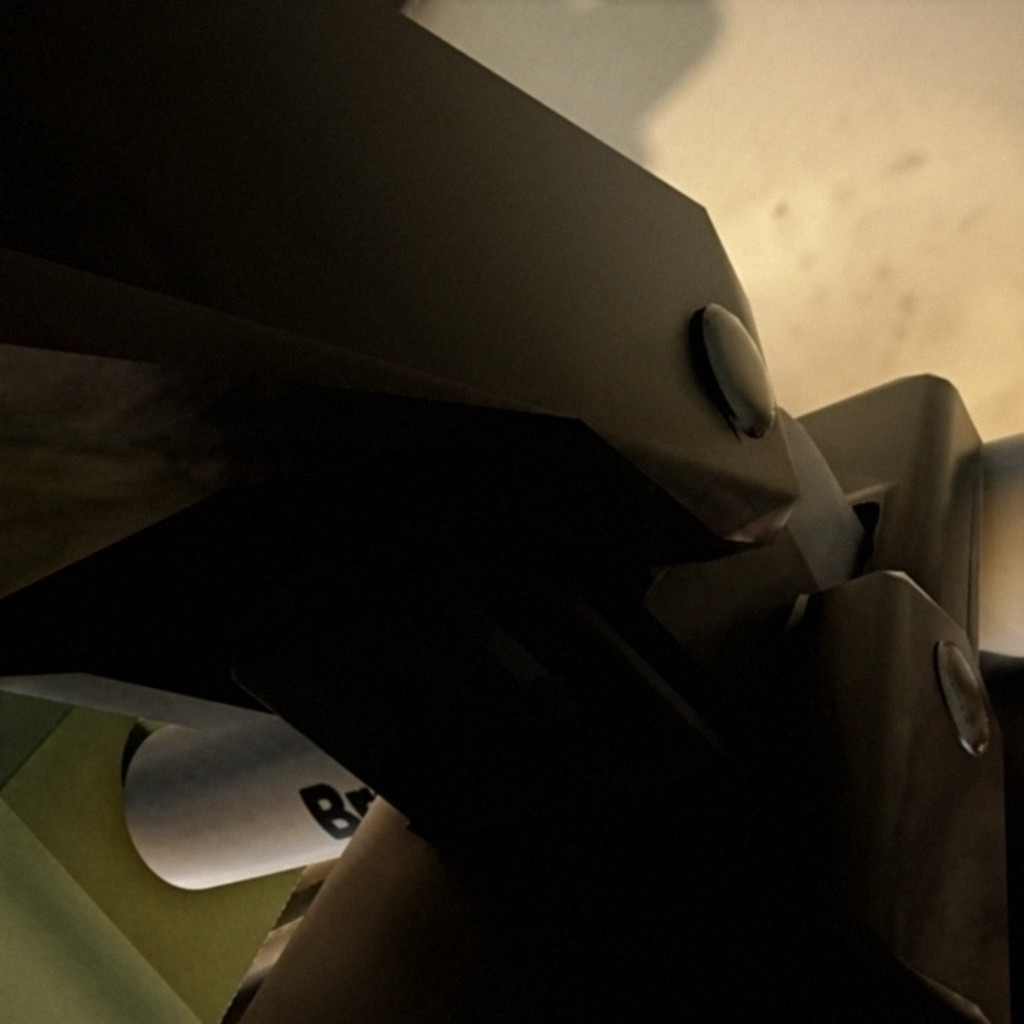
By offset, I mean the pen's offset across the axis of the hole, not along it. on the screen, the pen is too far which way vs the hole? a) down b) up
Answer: a

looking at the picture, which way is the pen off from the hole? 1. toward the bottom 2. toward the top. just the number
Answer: 1

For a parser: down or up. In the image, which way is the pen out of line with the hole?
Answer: down

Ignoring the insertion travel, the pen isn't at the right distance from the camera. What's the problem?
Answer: It's too close to the camera.

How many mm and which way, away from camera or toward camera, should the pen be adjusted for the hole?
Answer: 8 mm away from the camera.

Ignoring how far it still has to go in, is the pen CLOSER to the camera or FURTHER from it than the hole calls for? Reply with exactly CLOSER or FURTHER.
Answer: CLOSER
